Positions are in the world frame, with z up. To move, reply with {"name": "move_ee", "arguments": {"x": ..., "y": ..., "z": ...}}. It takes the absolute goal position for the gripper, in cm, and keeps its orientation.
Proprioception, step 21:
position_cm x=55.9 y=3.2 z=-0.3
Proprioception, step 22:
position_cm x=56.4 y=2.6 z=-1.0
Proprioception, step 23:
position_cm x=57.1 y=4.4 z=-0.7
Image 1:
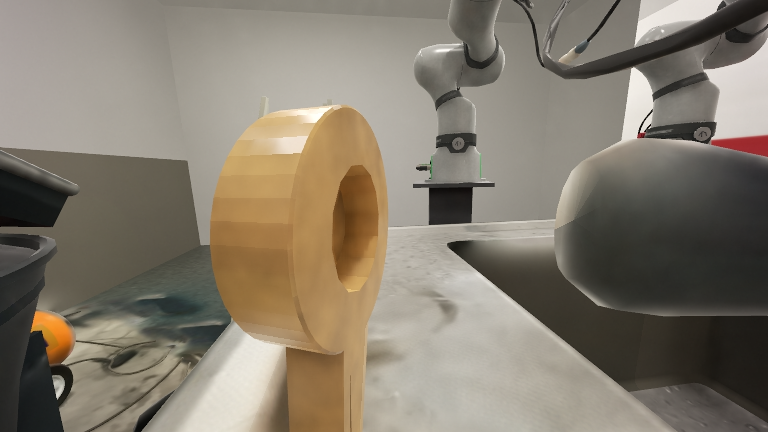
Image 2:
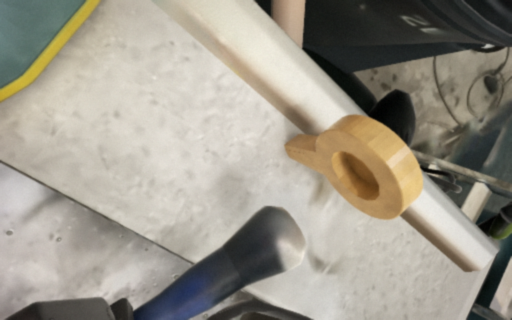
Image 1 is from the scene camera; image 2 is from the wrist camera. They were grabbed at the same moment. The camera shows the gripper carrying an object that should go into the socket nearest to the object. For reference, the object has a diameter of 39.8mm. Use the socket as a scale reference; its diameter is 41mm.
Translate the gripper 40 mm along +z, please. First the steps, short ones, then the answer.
Now at x=57.1 y=4.4 z=-0.7
Move by x=0.0 y=0.0 z=4.0
x: 57.1 + 0.0 = 57.1
y: 4.4 + 0.0 = 4.4
z: -0.7 + 4.0 = 3.3
=> {"name": "move_ee", "arguments": {"x": 57.1, "y": 4.4, "z": 3.3}}
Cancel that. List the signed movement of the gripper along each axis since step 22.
x=0.7 y=1.8 z=0.3
